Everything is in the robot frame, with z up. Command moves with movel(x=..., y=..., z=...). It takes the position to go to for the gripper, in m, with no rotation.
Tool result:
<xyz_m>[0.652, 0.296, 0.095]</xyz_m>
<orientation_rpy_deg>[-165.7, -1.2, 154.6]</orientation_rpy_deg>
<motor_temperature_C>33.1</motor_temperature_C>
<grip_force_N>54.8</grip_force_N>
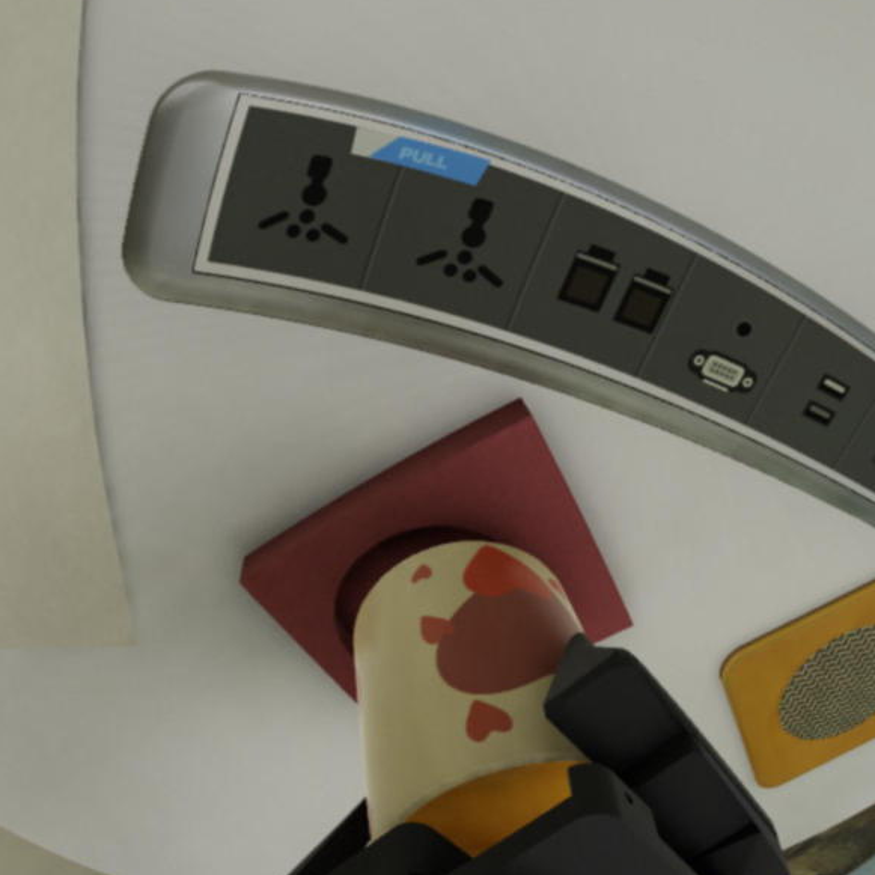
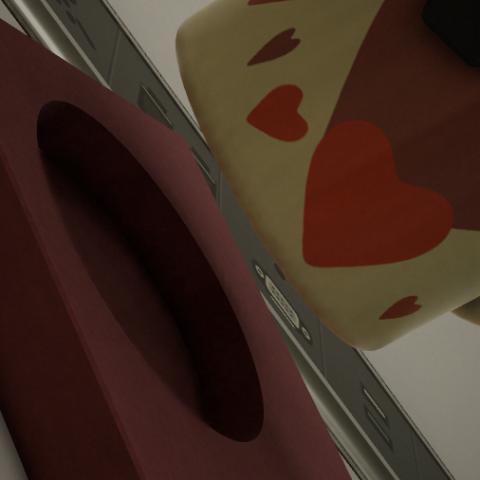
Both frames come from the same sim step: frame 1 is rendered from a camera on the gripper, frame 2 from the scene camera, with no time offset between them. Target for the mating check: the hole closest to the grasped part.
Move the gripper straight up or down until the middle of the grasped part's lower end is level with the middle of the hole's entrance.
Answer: movel(x=0.652, y=0.296, z=0.068)
